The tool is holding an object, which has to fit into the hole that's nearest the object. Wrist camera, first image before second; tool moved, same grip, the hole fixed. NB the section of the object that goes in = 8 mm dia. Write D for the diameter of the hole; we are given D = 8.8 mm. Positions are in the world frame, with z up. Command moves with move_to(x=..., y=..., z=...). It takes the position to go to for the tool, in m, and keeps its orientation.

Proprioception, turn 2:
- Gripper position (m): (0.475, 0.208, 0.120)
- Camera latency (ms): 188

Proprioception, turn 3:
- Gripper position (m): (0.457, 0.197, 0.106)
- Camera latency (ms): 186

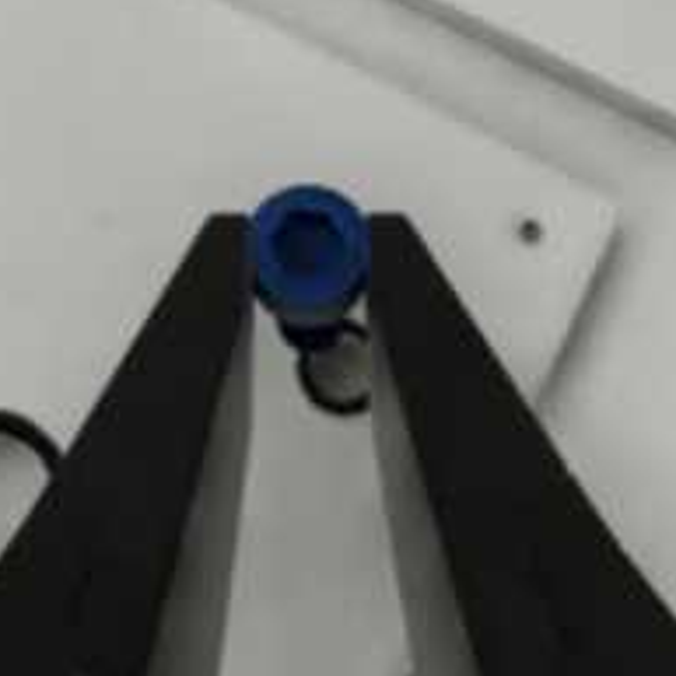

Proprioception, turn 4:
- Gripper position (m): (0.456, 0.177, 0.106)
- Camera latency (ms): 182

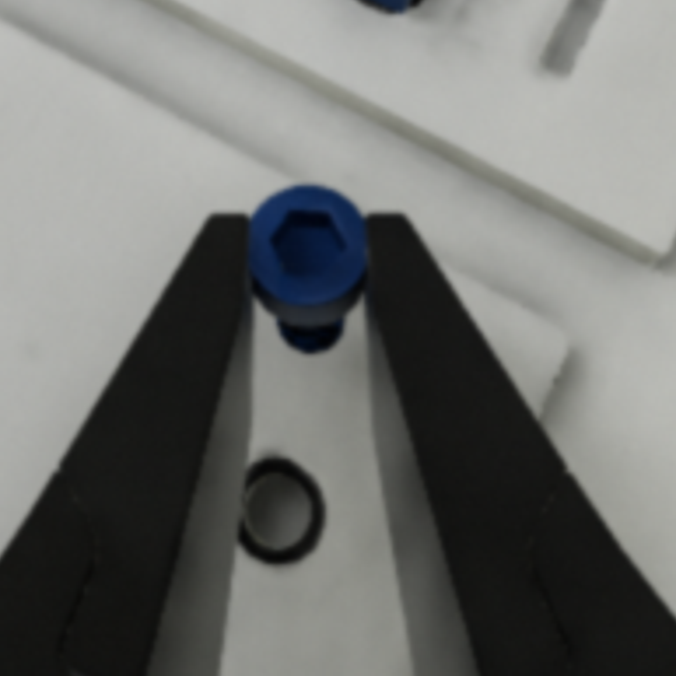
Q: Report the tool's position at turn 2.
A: (0.475, 0.208, 0.120)
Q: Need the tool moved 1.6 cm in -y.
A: move_to(x=0.456, y=0.161, z=0.106)
